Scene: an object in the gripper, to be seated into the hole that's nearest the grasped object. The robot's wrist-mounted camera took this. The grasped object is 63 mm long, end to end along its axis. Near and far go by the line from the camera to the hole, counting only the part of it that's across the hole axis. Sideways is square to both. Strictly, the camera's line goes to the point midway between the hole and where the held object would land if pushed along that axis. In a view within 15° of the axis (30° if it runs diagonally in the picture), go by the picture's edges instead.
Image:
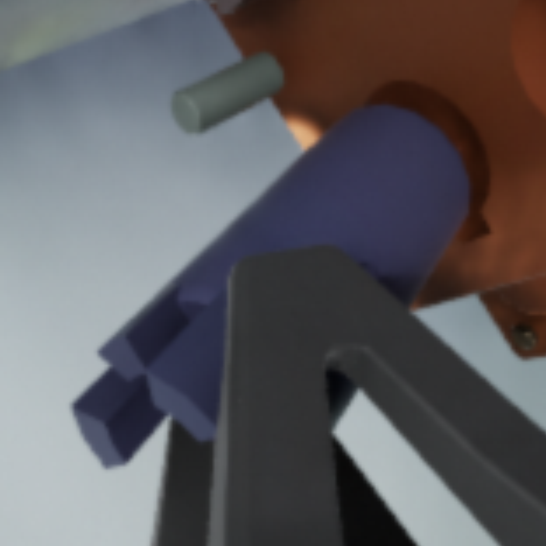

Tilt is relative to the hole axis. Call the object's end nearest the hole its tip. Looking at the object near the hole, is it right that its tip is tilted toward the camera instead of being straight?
No
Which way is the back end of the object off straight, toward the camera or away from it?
Toward the camera, by 7°.
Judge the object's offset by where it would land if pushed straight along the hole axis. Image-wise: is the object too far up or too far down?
Too far up
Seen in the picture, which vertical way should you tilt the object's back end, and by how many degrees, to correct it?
Up, 9°
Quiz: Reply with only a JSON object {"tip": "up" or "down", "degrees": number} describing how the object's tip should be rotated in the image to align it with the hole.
{"tip": "down", "degrees": 9}
